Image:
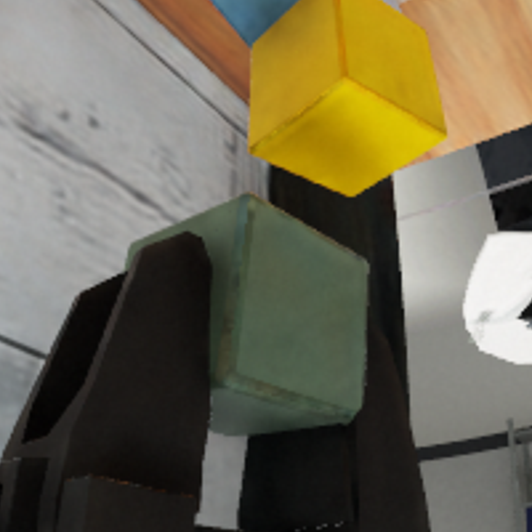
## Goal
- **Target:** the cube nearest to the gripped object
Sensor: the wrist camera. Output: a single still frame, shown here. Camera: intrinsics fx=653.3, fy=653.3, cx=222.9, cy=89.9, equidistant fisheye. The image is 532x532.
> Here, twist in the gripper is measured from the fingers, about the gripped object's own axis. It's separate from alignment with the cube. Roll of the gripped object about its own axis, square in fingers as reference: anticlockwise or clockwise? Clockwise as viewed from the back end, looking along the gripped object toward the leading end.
Clockwise

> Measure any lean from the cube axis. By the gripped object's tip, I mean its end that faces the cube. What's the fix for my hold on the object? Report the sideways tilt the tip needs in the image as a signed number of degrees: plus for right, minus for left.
-4°

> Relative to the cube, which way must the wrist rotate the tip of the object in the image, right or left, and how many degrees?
Left, 4 degrees

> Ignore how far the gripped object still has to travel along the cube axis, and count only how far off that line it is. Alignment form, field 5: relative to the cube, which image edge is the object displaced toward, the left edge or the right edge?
Left edge

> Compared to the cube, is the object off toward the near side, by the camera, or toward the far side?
Toward the near side, 2.3 mm.

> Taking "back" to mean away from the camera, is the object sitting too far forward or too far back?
too far forward

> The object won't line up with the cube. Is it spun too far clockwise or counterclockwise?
It's spun 8° too far clockwise.

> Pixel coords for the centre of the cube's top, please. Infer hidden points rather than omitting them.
(348, 147)

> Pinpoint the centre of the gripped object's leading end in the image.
(247, 250)

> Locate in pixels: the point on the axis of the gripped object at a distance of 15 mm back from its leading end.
(237, 333)

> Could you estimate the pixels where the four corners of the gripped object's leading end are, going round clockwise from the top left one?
(126, 239), (249, 184), (372, 257), (246, 296)

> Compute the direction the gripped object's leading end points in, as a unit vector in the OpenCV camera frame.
[0.12, -0.76, 0.64]

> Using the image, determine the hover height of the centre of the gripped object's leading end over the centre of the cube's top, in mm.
22.3 mm

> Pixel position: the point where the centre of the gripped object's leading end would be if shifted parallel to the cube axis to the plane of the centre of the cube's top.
(250, 143)

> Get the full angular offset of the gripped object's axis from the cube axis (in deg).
4°
